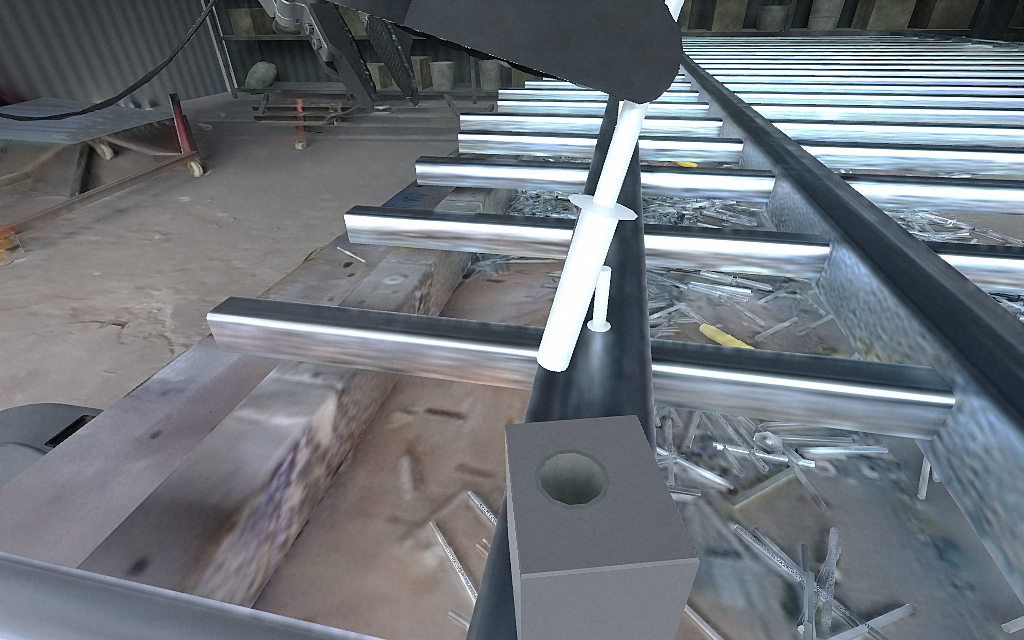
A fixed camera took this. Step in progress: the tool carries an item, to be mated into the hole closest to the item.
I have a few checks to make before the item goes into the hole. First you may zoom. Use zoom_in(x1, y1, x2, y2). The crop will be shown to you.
zoom_in(340, 100, 820, 580)
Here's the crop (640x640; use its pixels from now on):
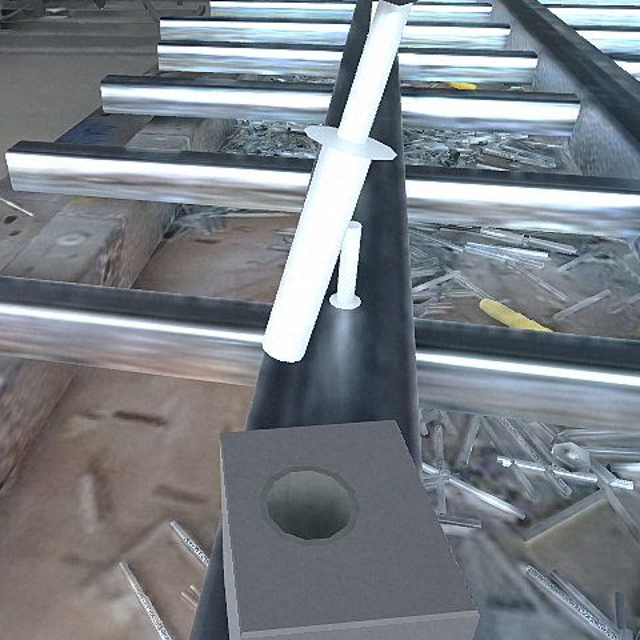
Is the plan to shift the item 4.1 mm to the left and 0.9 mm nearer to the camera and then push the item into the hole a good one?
Not yet. That move goes the wrong way. Swing the item's top 13.3° to the left and 5.1° nearer to the camera, pivoting on its bottom. Move the item 4.1 mm to the right and 0.9 mm nearer to the camera. Then slide it straight in.
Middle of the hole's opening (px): [309, 503]
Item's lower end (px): [282, 349]
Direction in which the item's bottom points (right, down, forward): [-0.22, 0.85, 0.48]
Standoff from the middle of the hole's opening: 24.2 mm
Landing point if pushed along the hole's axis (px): [277, 495]
